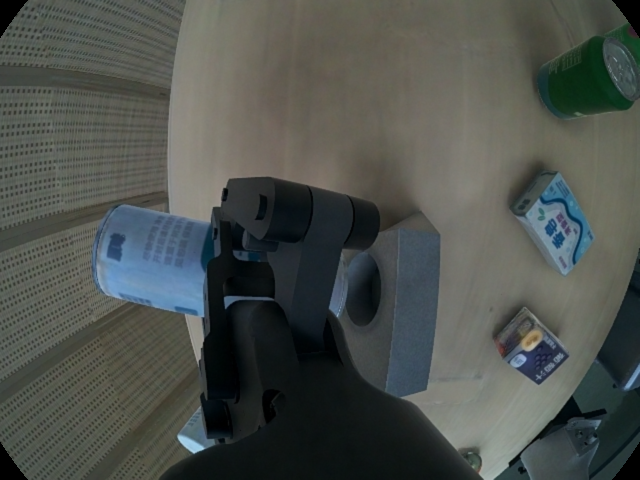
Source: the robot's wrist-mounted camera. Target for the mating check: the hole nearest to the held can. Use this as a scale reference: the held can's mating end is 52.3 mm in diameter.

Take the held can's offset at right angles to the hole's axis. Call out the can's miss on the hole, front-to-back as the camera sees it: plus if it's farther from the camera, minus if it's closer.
-14 mm
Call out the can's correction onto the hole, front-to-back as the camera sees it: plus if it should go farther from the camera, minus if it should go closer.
+14 mm
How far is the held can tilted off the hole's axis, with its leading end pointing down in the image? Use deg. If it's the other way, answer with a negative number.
5
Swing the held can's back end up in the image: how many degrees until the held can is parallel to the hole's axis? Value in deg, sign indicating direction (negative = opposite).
-5
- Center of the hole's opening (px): (360, 289)
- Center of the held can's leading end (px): (329, 289)
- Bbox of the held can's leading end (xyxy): [314, 249, 348, 330]
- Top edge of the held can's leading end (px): (334, 249)
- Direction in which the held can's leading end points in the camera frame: [0.93, 0.19, 0.33]
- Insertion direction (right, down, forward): [0.94, 0.10, 0.34]
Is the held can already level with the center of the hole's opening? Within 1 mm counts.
No
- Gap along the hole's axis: 30 mm
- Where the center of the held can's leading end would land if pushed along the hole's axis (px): (370, 290)
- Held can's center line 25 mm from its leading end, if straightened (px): (289, 287)
